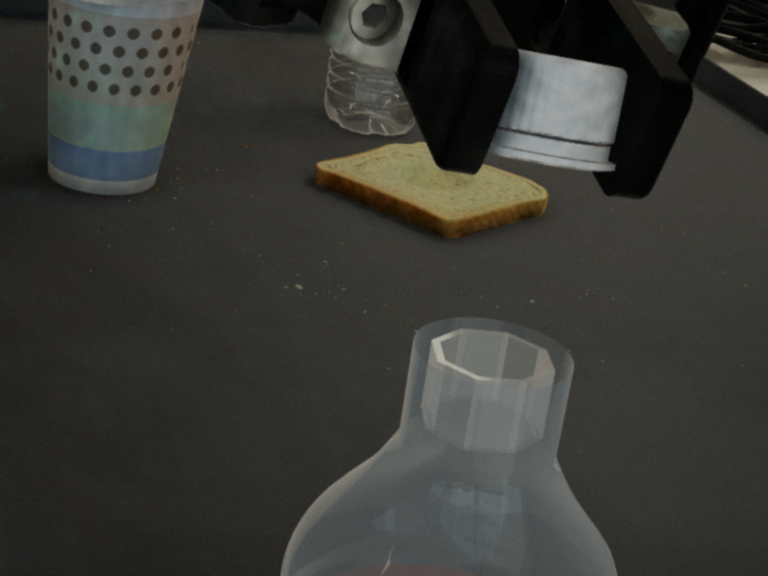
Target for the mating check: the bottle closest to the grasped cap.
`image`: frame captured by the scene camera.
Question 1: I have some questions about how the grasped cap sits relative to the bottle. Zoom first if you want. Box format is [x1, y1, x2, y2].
[270, 20, 740, 490]
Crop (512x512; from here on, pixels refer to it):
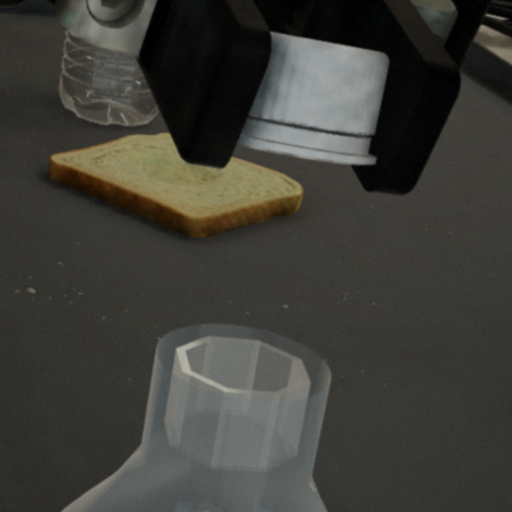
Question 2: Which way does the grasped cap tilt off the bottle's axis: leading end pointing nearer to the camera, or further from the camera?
nearer
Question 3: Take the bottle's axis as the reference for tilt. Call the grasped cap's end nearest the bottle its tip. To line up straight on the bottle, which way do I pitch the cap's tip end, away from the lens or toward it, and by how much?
Away from the lens, 14°
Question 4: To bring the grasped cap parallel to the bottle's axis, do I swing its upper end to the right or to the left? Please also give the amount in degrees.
left, 1°
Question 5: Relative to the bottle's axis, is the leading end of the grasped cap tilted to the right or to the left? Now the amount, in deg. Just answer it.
left, 1°
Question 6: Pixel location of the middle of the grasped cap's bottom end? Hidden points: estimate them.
[282, 149]
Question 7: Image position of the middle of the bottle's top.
[243, 365]
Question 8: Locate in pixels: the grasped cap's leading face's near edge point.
[281, 155]
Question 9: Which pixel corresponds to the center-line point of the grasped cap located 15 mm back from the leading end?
[302, 48]
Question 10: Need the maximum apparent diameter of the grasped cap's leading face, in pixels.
187 px
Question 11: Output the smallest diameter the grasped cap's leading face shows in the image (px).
12 px
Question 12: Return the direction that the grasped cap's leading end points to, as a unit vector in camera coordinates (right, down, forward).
[-0.18, 0.97, 0.16]
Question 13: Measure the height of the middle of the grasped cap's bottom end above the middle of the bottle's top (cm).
3.5 cm
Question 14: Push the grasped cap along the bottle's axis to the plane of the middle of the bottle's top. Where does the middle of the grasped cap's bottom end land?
[244, 365]
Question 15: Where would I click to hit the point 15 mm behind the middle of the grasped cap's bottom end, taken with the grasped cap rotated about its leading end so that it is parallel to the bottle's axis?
[300, 50]
